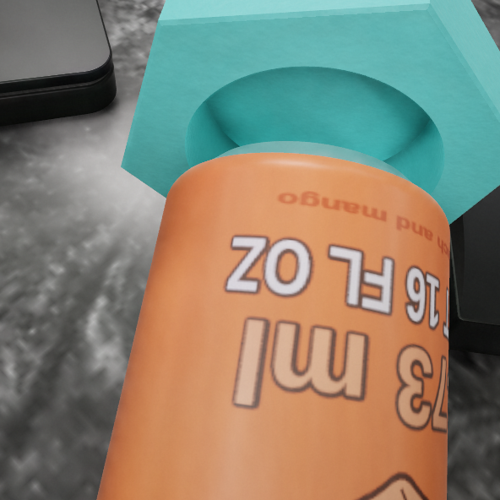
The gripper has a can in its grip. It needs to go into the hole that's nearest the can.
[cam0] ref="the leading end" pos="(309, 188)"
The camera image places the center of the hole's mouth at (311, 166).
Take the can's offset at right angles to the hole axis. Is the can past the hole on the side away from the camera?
No
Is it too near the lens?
Yes
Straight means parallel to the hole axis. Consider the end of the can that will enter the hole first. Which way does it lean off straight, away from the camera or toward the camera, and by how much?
Toward the camera, 14°
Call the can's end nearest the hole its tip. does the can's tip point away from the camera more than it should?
no
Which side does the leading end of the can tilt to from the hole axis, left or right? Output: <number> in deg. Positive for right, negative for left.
+2
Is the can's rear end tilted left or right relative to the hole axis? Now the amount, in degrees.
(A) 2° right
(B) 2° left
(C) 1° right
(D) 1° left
B
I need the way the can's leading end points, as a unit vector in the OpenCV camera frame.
[0.13, -0.91, 0.39]
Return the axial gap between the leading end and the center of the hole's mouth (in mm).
10.0 mm
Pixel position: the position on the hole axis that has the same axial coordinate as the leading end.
(309, 196)
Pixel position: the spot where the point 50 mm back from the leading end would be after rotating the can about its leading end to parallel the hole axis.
(291, 397)
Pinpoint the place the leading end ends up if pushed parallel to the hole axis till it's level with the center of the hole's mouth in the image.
(312, 157)
